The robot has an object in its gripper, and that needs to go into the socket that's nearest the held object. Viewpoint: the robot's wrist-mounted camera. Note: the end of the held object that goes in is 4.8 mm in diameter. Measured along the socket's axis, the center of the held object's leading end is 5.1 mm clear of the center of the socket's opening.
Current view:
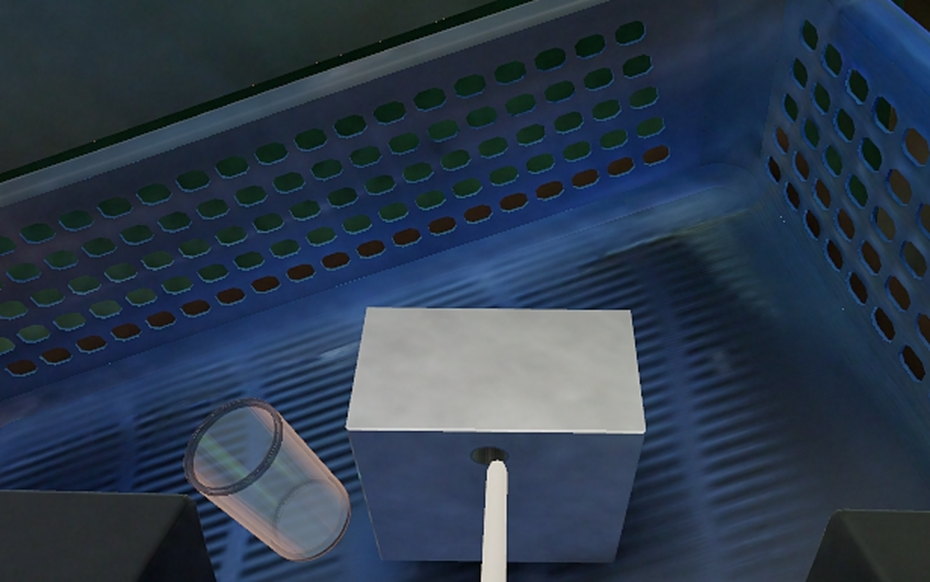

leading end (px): (497, 464)
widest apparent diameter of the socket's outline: 34 px
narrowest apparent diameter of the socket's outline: 17 px
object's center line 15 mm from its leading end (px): (495, 524)
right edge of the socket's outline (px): (506, 456)
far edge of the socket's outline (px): (489, 464)
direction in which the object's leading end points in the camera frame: [0.02, -0.62, 0.79]
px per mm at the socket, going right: 4.1
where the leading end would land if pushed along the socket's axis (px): (497, 445)
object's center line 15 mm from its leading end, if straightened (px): (495, 527)

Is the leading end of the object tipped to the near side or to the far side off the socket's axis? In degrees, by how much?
6.4° to the far side

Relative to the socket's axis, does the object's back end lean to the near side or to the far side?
near side

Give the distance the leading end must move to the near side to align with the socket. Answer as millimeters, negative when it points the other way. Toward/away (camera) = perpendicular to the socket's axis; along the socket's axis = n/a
-5

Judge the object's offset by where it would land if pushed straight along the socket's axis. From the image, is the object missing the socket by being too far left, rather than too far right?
No

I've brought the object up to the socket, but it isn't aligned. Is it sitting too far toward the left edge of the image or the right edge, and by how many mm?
The right edge, 2 mm
